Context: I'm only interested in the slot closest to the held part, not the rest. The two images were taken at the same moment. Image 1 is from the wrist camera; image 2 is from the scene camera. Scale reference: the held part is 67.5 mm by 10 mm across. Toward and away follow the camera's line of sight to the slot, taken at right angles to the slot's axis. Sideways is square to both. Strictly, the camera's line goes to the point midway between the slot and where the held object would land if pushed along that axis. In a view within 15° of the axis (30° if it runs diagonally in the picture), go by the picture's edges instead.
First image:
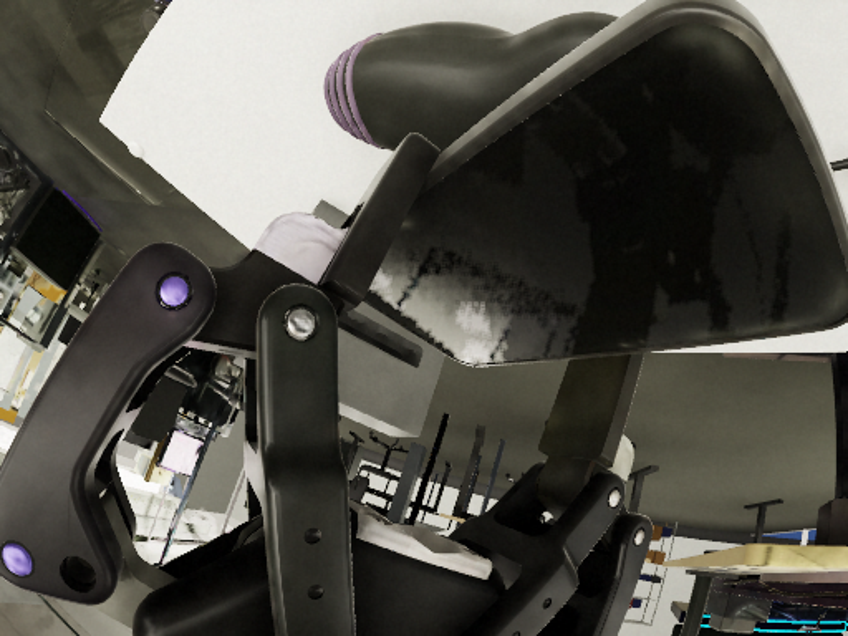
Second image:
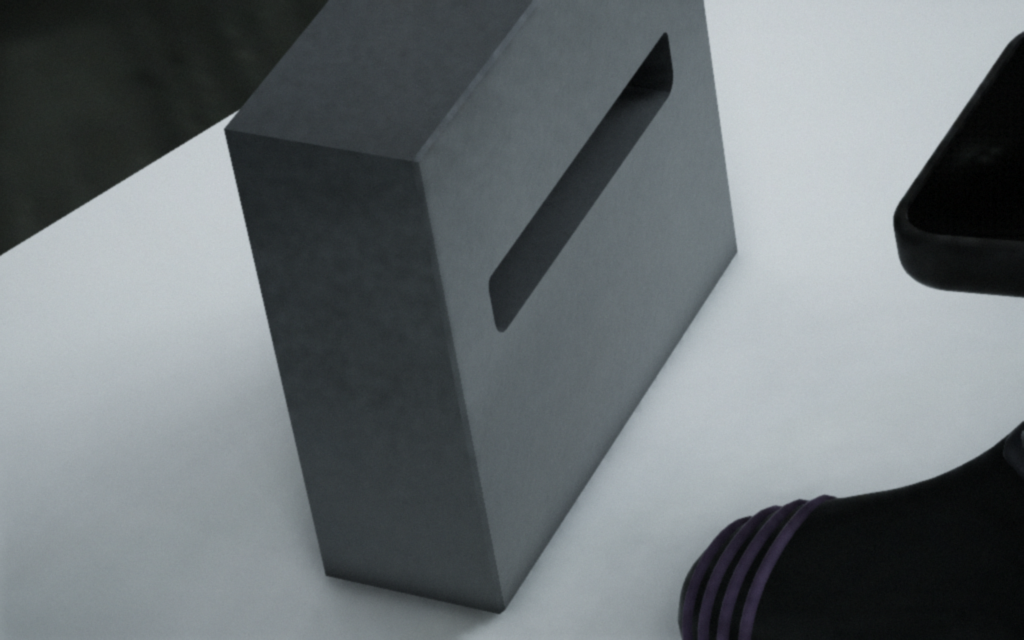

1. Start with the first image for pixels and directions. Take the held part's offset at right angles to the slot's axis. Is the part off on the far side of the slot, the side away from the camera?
No
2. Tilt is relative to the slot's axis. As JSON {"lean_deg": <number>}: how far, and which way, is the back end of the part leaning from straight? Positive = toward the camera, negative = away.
{"lean_deg": 5}
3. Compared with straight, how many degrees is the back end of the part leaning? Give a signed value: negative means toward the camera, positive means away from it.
-5°
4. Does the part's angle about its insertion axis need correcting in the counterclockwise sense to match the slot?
Yes.
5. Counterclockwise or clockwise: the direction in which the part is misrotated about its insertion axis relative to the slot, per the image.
clockwise
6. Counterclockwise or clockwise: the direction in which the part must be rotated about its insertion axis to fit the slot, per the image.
counterclockwise
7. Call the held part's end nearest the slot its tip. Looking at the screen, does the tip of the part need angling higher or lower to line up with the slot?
Lower
